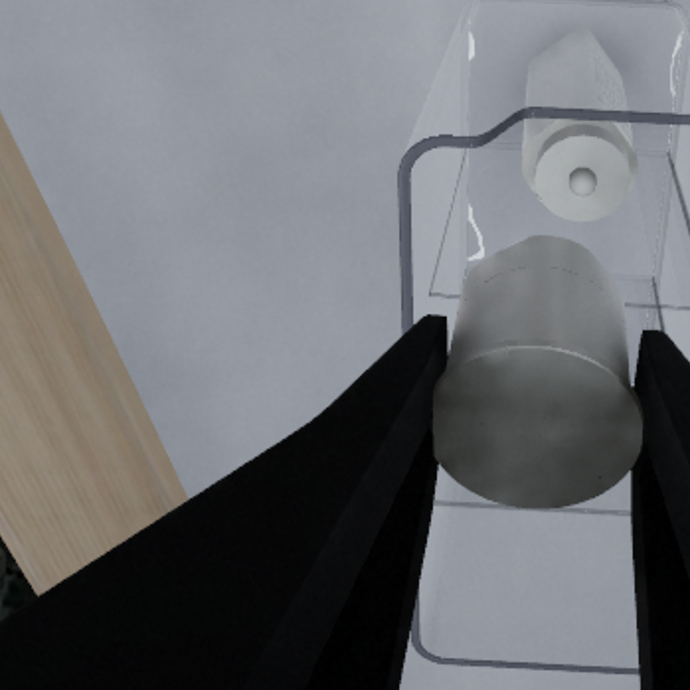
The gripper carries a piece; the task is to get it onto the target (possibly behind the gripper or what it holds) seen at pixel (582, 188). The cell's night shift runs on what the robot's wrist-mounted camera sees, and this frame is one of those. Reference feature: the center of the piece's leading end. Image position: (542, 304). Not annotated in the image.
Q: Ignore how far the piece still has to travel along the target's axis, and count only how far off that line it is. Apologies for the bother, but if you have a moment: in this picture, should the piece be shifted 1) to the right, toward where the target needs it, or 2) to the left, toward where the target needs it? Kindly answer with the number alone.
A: 1
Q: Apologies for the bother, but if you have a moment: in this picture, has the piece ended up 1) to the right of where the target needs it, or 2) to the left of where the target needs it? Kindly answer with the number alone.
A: 2
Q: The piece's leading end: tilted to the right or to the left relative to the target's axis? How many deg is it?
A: right, 1°
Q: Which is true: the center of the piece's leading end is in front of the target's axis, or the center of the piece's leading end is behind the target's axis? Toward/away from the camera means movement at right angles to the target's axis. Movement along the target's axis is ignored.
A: in front
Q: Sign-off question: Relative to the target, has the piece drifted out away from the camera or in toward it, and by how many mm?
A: In toward the camera, 3 mm
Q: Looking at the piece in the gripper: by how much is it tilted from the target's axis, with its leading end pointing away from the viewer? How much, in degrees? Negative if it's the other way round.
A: -3
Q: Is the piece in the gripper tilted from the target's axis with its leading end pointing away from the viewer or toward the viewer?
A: toward
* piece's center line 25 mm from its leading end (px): (534, 426)
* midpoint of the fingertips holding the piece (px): (542, 357)
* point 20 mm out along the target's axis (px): (585, 238)
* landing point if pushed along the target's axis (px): (547, 172)
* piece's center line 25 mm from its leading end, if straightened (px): (538, 418)
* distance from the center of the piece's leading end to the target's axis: 0.8 cm
